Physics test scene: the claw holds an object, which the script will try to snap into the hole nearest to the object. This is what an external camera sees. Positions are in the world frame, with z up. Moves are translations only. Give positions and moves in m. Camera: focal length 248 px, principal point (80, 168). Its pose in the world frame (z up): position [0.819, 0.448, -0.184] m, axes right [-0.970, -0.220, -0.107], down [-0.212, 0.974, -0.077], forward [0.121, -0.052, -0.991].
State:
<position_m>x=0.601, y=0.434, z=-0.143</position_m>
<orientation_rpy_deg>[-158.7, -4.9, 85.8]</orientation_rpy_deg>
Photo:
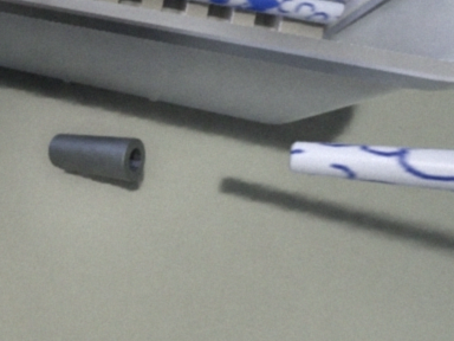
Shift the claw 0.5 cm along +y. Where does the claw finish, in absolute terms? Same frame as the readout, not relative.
x=0.601, y=0.439, z=-0.143
